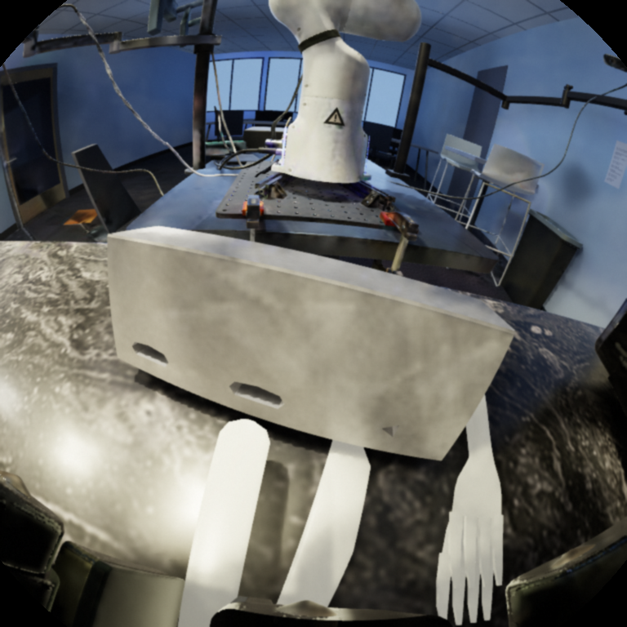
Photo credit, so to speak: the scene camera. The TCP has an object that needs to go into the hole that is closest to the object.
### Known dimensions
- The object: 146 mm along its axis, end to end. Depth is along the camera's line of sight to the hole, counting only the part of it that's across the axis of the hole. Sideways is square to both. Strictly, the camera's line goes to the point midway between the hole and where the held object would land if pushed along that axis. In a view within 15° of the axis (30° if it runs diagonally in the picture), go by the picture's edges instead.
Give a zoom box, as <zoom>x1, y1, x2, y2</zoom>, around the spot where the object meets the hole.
<zoom>120, 310, 400, 590</zoom>
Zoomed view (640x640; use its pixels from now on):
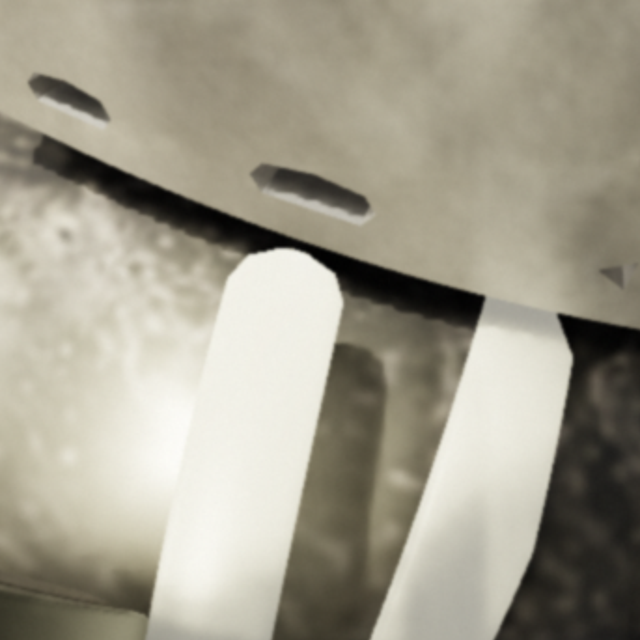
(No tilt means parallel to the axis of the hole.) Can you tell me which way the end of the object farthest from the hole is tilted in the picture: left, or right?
Right
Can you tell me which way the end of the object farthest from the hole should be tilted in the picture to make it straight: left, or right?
Left
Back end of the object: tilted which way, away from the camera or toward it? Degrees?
Away from the camera, 9.0°
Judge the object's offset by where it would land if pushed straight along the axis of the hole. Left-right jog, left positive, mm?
1.8 mm
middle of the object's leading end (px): (291, 252)
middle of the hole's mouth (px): (311, 191)
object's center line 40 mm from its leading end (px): (221, 607)
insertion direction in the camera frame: [0.20, -0.34, 0.92]
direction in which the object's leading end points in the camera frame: [0.04, -0.58, 0.82]
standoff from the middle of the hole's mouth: 10.7 mm
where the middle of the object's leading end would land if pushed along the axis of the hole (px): (323, 198)
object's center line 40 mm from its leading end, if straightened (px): (109, 558)
